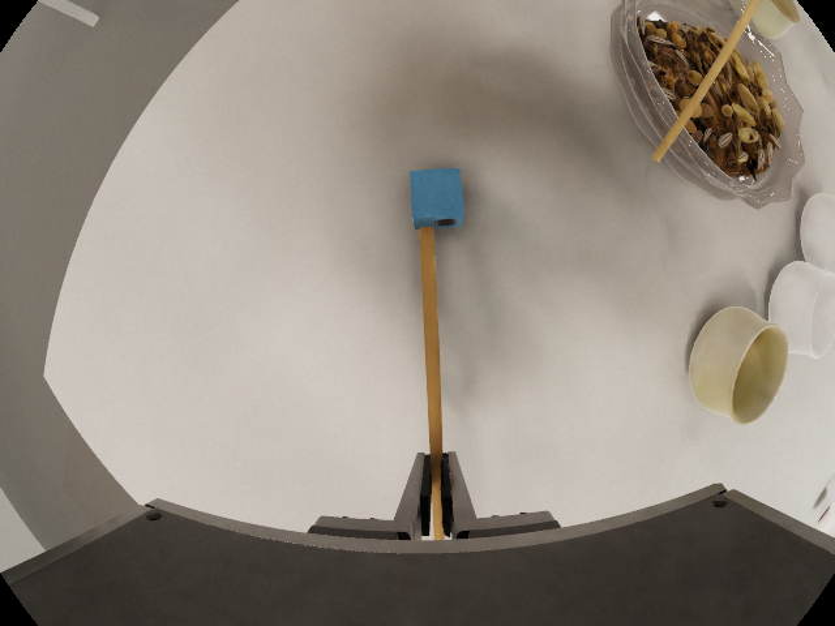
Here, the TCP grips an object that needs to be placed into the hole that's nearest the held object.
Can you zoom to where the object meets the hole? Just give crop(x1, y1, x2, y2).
crop(340, 160, 480, 300)
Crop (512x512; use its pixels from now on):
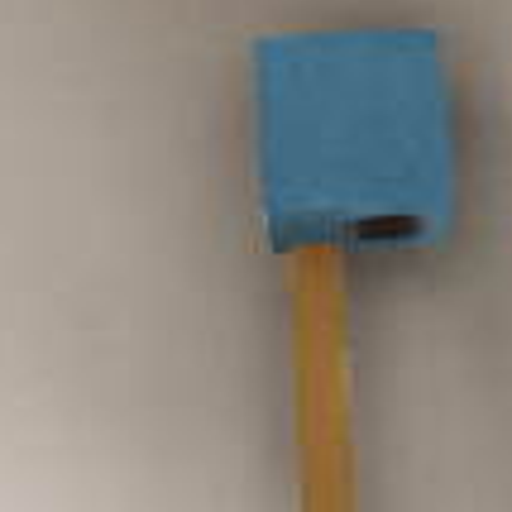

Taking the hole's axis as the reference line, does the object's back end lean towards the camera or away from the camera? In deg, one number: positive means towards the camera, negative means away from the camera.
-3

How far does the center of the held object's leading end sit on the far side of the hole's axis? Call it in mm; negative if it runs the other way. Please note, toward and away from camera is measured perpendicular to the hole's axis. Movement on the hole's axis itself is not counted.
3.0
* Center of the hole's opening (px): [384, 228]
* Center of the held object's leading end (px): [314, 247]
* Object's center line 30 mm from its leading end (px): [326, 473]
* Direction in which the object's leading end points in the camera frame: [-0.05, -1.00, 0.00]
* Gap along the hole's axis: 1.0 mm
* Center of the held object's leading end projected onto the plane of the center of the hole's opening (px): [314, 239]
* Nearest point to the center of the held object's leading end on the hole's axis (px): [385, 235]
